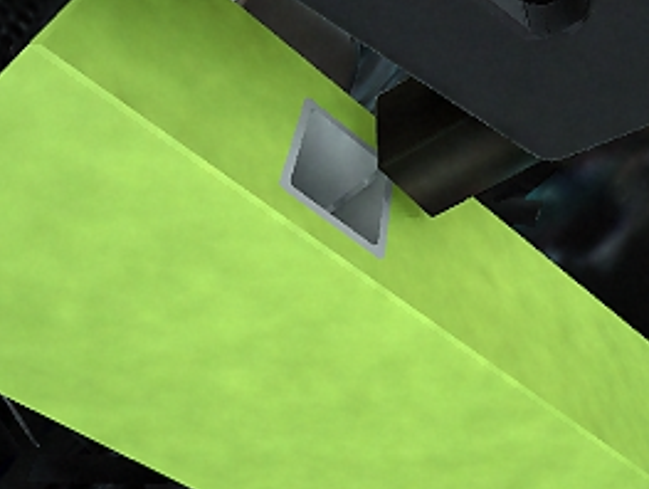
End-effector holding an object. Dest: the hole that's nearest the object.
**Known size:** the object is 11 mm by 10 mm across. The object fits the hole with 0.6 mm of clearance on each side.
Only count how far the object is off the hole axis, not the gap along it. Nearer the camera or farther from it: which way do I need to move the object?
Nearer the camera.
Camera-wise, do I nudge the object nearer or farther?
nearer
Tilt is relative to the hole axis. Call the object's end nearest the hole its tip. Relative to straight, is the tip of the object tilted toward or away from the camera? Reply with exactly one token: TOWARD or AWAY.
TOWARD
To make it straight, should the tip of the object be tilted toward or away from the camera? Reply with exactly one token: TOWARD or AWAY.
AWAY
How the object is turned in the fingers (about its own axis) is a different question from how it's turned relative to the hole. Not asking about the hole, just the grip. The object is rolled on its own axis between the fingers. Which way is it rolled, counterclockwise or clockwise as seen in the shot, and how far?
Counterclockwise, 8°
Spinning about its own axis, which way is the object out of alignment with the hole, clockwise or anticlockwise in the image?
It's out anticlockwise.
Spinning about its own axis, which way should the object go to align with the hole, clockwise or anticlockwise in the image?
It should go clockwise.
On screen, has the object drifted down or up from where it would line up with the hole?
Down
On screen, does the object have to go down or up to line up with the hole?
Up
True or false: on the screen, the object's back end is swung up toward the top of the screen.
False
